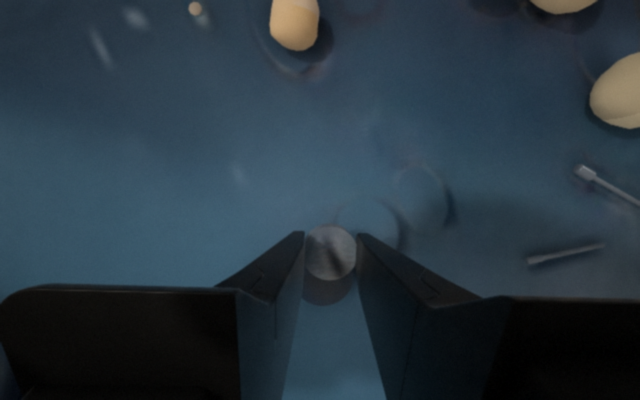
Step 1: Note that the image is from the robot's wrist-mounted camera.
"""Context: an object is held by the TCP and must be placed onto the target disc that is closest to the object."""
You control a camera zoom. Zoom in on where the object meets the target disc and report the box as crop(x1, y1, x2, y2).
crop(180, 120, 440, 380)
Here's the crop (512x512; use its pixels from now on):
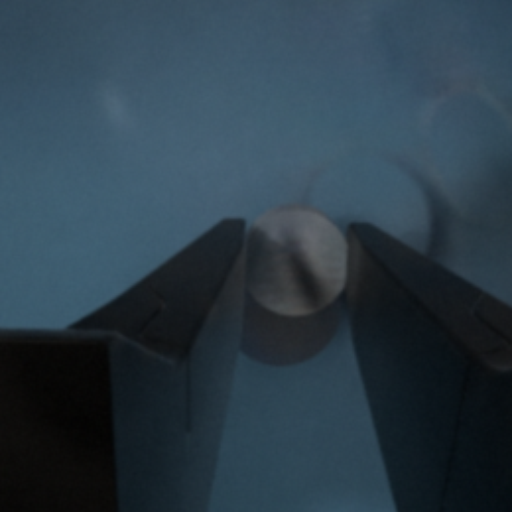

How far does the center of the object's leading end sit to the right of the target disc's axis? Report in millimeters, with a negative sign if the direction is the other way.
4.3

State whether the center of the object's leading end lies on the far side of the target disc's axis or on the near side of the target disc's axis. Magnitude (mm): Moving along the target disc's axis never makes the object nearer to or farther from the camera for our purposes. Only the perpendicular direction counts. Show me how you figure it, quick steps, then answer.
Leading end at (293, 254), target disc at (281, 307)
Gap along the axis ≈ 30.2 mm
Pushed straight on, it lands at (286, 223)
Its miss has a component of 82.9 px to the near side
Scale that way ≈ 4.0 px/mm
Offset = 82.9 / 4.0 = 20.7 mm
Final answer: 20.7 mm to the near side

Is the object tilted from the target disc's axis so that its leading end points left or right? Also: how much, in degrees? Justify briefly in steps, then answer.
Leading end at (293, 254)
10 mm back along its center line: (297, 270)
If it were straight, that would be at (296, 268)
The difference has a component of 0.3 px right
At about 5.69 px/mm, that's 0.3 / 5.69 = 0.1 mm
Its rear end leans asin(0.1 / 10) = 1° that way, so its leading end points left
Final answer: 1° left

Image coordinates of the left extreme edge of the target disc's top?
(221, 317)

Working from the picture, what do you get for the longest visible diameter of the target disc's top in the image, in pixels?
122

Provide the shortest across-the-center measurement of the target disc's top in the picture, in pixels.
117

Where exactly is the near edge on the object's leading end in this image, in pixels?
(286, 203)

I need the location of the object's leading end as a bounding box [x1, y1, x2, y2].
[241, 203, 345, 304]

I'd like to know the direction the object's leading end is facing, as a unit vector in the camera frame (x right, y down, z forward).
[-0.04, -0.12, 0.99]

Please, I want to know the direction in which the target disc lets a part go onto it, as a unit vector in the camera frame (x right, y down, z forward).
[-0.03, -0.09, 1.00]

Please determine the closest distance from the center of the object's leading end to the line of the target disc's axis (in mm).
21.1
